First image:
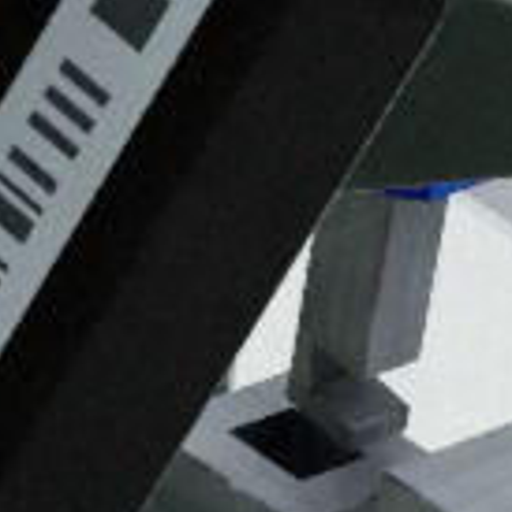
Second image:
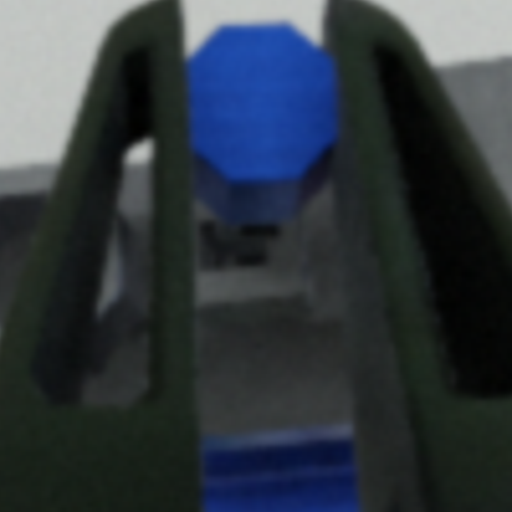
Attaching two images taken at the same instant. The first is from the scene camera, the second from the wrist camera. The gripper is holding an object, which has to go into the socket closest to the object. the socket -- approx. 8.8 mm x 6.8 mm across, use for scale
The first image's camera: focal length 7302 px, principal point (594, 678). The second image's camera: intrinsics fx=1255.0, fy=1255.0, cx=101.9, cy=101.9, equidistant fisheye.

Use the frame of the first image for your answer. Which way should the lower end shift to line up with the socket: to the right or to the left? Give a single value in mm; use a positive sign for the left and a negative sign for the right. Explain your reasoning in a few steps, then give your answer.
Lower end at (345, 415), socket at (297, 443)
Gap along the axis ≈ 3.1 mm
Pushed straight in, it lands at (342, 449)
Its miss has a component of 45.3 px to the right
Scale that way ≈ 13.25 px/mm
Offset = 45.3 / 13.25 = 3.4 mm
Answer: 3.4

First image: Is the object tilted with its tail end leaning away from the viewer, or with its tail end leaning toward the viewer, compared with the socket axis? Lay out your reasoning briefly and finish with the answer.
Lower end at (345, 415)
20 mm back along its center line: (382, 204)
If it were straight, that would be at (367, 184)
The difference has a component of 15.8 px toward the viewer
At about 6.55 px/mm, that's 15.8 / 6.55 = 2.4 mm
Its tail end leans asin(2.4 / 20) = 7° that way, so its lower end points away from the viewer
Answer: toward

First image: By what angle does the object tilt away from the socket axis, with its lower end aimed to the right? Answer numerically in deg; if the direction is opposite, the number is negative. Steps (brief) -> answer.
Lower end at (345, 415)
20 mm back along its center line: (382, 204)
If it were straight, that would be at (367, 184)
The difference has a component of 16.6 px to the right
At about 13.58 px/mm, that's 16.6 / 13.58 = 1.2 mm
Its tail end leans asin(1.2 / 20) = 3° that way, so its lower end points to the left
Answer: -3

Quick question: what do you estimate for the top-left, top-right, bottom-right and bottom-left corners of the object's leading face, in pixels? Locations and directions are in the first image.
(281, 397), (343, 374), (409, 432), (346, 456)

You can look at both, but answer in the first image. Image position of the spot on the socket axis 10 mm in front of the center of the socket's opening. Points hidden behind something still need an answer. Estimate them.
(307, 330)

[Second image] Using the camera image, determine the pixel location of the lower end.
(247, 216)

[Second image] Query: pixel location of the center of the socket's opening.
(232, 243)

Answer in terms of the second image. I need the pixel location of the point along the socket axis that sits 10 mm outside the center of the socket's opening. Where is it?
(222, 221)

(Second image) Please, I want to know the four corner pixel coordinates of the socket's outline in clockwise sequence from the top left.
(196, 221), (263, 213), (268, 264), (200, 272)

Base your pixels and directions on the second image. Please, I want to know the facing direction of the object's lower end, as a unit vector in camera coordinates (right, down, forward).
[0.08, 0.35, 0.93]

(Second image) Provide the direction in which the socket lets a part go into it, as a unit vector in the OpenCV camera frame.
[0.21, 0.37, 0.90]

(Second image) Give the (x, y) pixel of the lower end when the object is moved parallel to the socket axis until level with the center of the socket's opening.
(249, 223)
